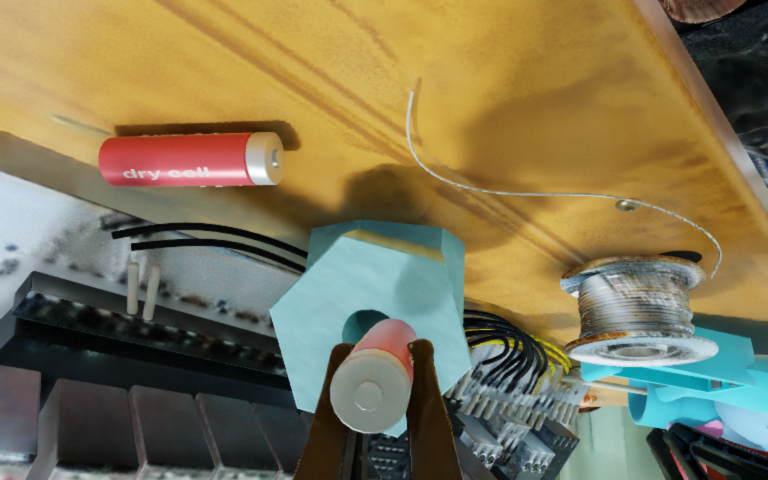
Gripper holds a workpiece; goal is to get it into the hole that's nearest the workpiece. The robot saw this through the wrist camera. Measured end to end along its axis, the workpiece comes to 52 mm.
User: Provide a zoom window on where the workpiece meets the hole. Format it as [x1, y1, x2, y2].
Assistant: [290, 260, 470, 440]
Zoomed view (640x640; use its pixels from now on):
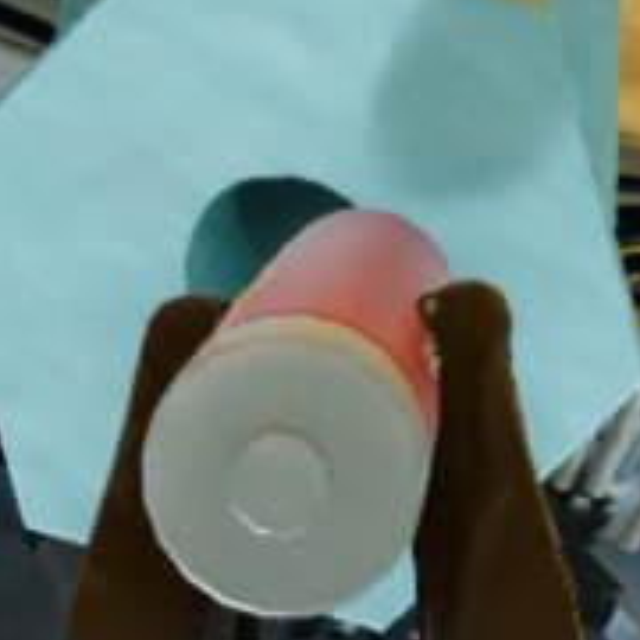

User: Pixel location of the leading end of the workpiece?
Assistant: (364, 299)

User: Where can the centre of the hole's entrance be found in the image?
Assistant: (283, 274)

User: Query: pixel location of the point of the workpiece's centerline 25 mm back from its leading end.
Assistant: (332, 369)

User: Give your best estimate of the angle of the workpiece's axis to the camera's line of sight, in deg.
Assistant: 11

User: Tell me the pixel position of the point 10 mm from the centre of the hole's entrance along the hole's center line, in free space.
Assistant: (269, 307)

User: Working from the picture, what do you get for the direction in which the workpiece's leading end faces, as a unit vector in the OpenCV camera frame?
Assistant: [0.10, 0.02, 0.99]

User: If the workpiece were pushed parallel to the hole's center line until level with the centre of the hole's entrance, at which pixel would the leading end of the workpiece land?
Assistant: (369, 282)

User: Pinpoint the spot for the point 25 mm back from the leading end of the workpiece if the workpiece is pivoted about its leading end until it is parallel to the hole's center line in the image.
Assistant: (340, 402)

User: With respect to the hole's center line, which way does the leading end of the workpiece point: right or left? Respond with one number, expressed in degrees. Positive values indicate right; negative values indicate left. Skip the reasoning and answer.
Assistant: 1

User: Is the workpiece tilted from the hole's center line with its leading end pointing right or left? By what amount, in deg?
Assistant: 1° right

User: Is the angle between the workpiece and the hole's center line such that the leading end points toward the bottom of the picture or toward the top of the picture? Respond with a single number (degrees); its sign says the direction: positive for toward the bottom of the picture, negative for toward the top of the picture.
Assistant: 5

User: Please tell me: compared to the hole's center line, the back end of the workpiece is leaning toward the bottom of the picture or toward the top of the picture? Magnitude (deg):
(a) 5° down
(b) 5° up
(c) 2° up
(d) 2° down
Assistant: b

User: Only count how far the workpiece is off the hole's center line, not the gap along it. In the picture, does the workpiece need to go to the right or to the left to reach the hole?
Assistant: It needs to go to the left.

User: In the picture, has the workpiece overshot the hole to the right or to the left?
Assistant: It has overshot to the right.

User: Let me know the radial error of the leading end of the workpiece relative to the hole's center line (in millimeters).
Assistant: 6.9
